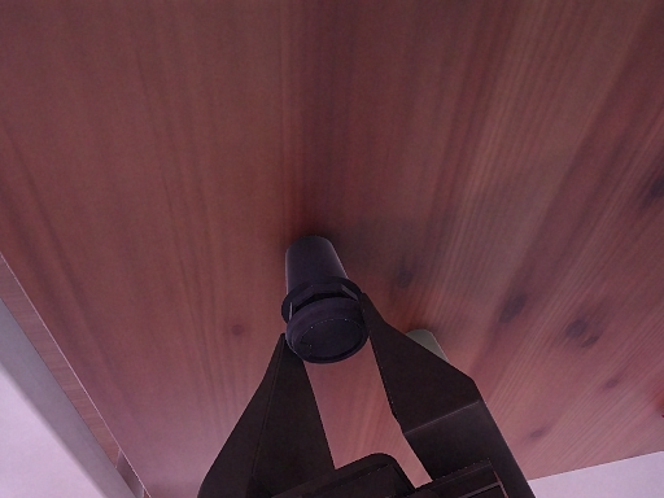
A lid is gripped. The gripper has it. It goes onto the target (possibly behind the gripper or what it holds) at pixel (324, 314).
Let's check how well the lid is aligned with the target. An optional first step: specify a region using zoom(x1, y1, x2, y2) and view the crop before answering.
zoom(250, 260, 390, 400)
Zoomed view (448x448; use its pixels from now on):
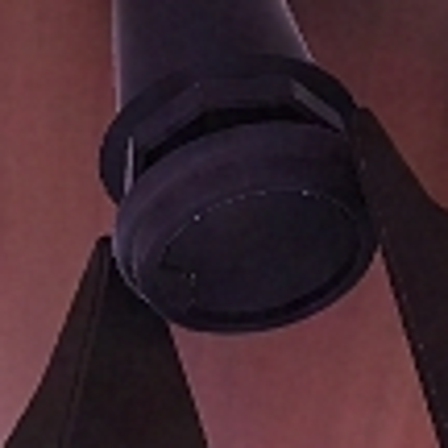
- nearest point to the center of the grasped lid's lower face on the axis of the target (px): (244, 208)
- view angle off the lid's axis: 52°
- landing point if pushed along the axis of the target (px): (241, 184)
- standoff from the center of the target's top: 6 mm
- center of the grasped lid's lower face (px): (249, 218)
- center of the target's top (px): (236, 175)
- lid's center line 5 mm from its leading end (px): (257, 248)
